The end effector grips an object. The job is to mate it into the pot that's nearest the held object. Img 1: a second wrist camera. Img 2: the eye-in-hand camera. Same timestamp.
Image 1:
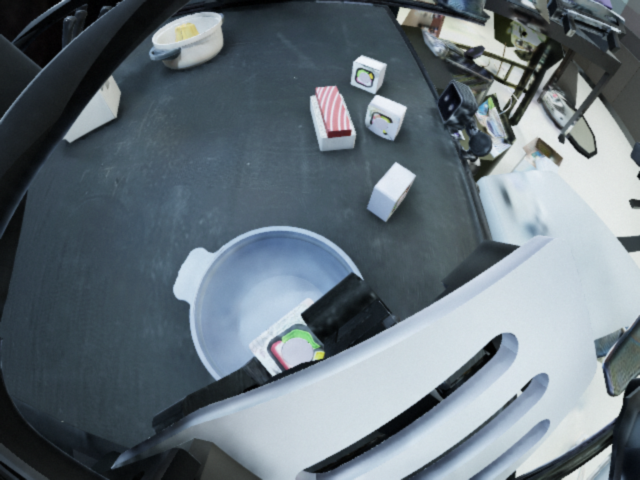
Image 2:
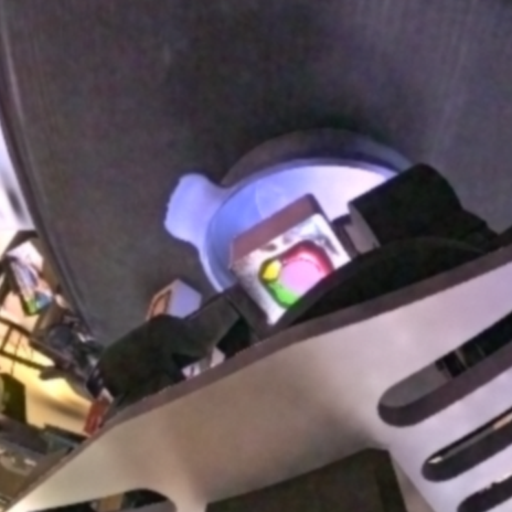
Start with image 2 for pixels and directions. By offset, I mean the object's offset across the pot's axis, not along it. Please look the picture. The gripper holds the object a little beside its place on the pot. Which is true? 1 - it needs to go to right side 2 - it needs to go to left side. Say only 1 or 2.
1
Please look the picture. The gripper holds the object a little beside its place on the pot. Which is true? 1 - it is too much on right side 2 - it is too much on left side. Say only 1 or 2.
2
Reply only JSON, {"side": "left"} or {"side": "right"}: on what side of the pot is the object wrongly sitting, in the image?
{"side": "left"}
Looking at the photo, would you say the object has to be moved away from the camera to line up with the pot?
Yes
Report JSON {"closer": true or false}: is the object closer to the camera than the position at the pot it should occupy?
{"closer": true}
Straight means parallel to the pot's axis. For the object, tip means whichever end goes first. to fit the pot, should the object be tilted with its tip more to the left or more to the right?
right
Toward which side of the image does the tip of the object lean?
Left
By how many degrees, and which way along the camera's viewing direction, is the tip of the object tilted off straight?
18.2° away from the camera
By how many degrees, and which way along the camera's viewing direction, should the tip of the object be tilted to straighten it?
18.2° toward the camera
